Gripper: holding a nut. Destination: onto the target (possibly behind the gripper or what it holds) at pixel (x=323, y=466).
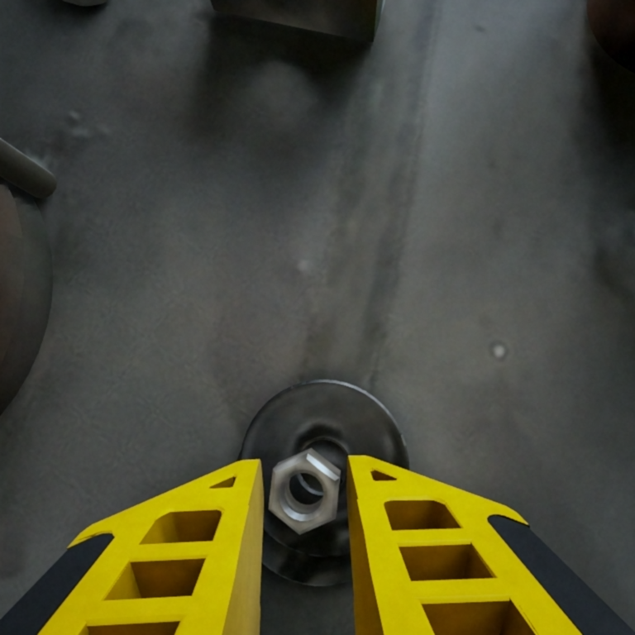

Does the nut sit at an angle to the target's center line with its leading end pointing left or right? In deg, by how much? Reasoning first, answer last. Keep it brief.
Leading end at [307, 485]
10 mm back along its center line: [301, 498]
If it were straight, that would be at [303, 498]
The difference has a component of 1.4 px left
At about 4.59 px/mm, that's 1.4 / 4.59 = 0.3 mm
Its back end leans asin(0.3 / 10) = 2° that way, so its leading end points right
Final answer: 2° right
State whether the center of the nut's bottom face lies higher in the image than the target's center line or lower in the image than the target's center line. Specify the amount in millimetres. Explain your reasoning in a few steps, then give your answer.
Leading end at [307, 485], target at [323, 466]
Gap along the axis ≈ 5.2 mm
Pushed straight on, it lands at [309, 479]
Its miss has a component of 13.5 px toward the bottom of the picture
Scale that way ≈ 4.1 px/mm
Offset = 13.5 / 4.1 = 3.3 mm
Final answer: 3.3 mm lower
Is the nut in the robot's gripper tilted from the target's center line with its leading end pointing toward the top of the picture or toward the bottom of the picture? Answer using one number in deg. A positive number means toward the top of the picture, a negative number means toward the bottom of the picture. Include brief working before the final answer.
Leading end at [307, 485]
10 mm back along its center line: [301, 498]
If it were straight, that would be at [303, 498]
The difference has a component of 0.1 px toward the bottom of the picture
At about 4.84 px/mm, that's 0.1 / 4.84 = 0.0 mm
Its back end leans asin(0.0 / 10) = 0° that way
Final answer: 0
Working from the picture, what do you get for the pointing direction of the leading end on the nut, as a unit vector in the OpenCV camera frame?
[0.10, 0.13, 0.99]
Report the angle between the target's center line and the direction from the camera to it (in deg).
13
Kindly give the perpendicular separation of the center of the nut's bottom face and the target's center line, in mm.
4.8
